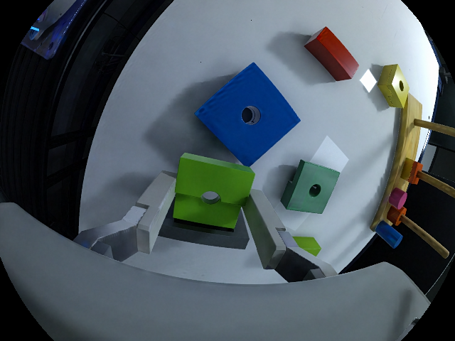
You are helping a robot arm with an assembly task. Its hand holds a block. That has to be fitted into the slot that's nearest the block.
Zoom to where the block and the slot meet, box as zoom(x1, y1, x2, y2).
zoom(150, 160, 270, 280)
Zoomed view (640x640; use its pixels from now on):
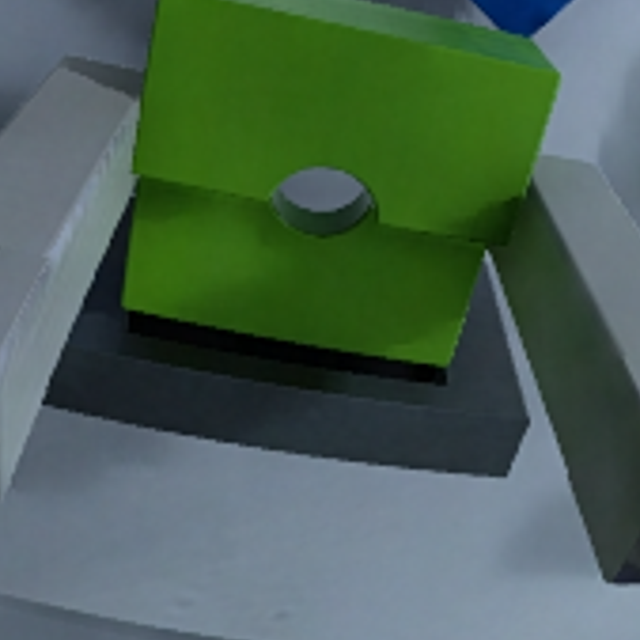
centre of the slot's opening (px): (286, 344)
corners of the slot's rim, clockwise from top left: (130, 297), (442, 351), (448, 386), (118, 330)
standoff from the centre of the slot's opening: 4.2 mm
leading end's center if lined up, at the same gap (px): (289, 326)
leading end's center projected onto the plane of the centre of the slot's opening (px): (283, 343)

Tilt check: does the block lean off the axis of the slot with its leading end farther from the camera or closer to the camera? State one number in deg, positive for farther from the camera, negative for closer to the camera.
-3

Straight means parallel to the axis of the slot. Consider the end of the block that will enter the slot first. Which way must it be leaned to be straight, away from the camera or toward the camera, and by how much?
Away from the camera, 3°
